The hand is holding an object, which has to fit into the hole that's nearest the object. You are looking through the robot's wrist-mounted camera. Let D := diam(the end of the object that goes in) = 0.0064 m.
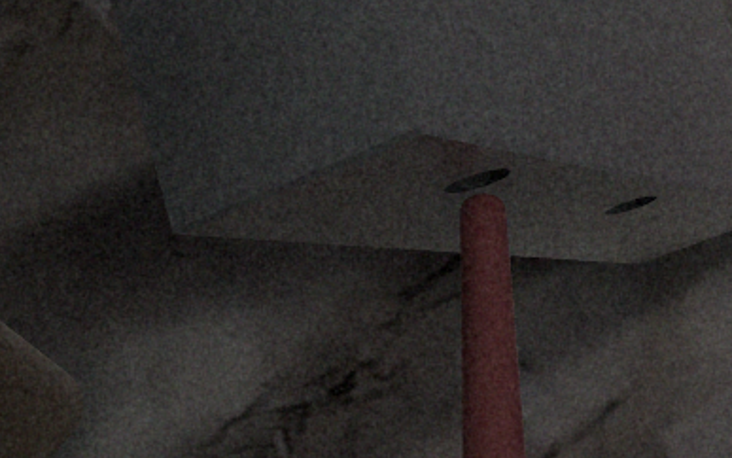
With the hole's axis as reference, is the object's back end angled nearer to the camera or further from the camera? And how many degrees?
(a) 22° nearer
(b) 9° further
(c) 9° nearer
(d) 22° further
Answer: a
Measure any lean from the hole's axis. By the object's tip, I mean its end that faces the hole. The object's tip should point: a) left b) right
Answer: a
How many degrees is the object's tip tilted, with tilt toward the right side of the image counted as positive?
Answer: 12°
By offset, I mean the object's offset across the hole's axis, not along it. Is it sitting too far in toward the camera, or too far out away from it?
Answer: Too far in toward the camera
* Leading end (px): (482, 202)
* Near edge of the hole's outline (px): (475, 174)
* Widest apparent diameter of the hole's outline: 69 px
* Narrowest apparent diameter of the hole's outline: 14 px
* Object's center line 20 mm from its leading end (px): (490, 377)
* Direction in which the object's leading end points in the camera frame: [-0.07, -0.85, 0.53]
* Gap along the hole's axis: 3.0 mm
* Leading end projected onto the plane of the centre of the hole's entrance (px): (474, 174)
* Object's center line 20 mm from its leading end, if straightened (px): (539, 389)
